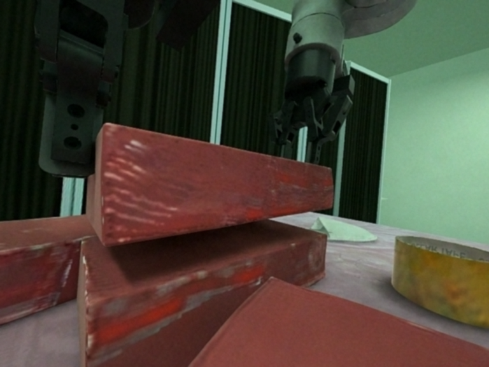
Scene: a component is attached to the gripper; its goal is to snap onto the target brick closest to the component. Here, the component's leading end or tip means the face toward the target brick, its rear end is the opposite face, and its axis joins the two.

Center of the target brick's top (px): [227, 234]
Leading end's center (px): [234, 211]
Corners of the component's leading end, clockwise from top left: [84, 216], [265, 202], [333, 208], [103, 249]
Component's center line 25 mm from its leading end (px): [235, 188]
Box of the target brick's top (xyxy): [80, 216, 329, 307]
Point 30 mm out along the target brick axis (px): [229, 206]
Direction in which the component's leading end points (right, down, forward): [-0.01, 1.00, -0.02]
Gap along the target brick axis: 25 mm
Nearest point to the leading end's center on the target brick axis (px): [229, 211]
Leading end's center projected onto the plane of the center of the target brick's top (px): [232, 234]
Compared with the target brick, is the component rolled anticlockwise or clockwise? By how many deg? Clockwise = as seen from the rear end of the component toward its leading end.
1 deg anticlockwise
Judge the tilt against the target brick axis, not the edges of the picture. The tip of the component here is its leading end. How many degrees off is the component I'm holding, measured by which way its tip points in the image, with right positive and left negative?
4°
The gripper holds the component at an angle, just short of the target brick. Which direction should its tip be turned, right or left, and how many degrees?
Left, 4 degrees
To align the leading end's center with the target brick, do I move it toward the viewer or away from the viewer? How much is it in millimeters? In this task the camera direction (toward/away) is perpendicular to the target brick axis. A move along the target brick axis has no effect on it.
Can't tell exactly from this view: somewhere between 3 mm toward and 13 mm away. I'd look again from closer, or from another side.
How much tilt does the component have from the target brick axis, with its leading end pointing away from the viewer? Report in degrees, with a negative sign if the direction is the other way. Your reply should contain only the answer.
-2
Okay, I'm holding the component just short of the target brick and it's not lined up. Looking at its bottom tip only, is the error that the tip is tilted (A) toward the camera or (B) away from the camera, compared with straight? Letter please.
A
